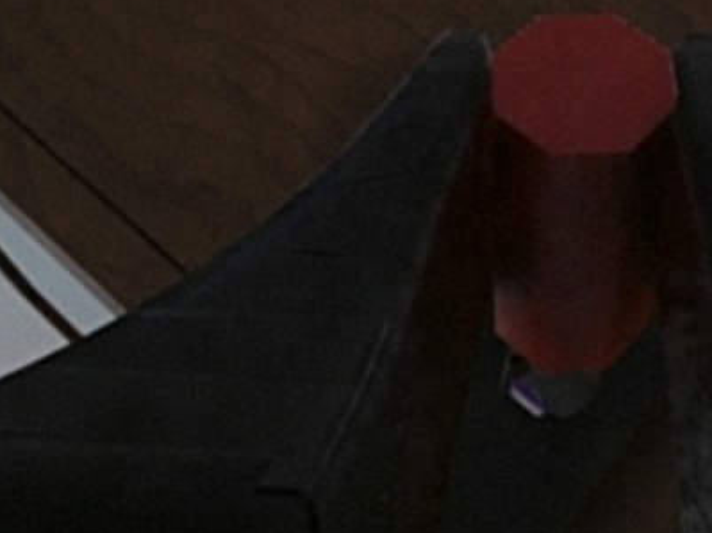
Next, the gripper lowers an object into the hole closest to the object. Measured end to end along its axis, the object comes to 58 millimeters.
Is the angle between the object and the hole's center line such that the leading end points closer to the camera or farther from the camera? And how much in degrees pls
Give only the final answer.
9° closer
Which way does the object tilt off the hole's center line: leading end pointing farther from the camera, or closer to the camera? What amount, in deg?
9° closer
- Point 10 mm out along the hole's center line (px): (543, 341)
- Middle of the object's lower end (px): (563, 400)
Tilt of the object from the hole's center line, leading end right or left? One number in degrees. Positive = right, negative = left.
-1
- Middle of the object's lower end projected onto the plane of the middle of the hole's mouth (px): (563, 410)
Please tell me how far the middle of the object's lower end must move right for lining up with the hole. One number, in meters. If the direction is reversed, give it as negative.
-0.0025
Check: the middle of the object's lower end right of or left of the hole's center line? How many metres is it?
0.0025 m right
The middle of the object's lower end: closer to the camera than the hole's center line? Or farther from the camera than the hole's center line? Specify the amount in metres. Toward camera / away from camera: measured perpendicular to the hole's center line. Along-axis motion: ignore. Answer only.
0.0048 m closer
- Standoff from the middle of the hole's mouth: 0.0037 m
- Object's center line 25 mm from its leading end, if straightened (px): (566, 323)
